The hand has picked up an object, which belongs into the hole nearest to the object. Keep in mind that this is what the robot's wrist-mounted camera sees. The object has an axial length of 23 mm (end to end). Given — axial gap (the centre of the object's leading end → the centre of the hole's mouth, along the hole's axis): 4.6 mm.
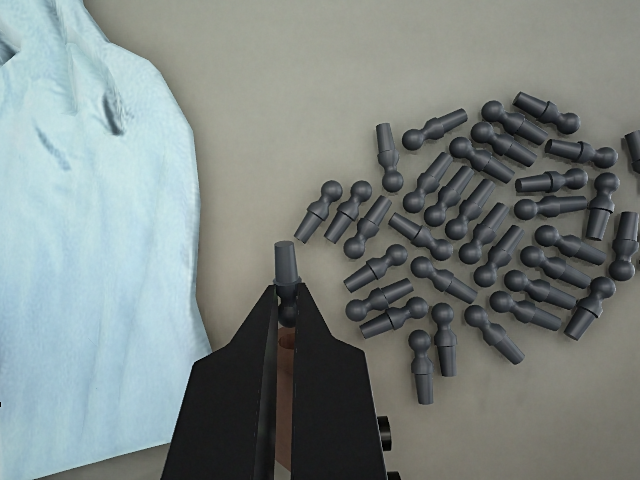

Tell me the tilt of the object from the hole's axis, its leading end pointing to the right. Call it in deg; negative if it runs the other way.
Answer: 1

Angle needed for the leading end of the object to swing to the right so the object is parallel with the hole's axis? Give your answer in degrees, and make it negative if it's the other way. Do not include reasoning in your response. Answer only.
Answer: -1
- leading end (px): (291, 326)
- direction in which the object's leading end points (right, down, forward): [0.05, 0.94, 0.33]
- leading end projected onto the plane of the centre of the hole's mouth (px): (291, 341)
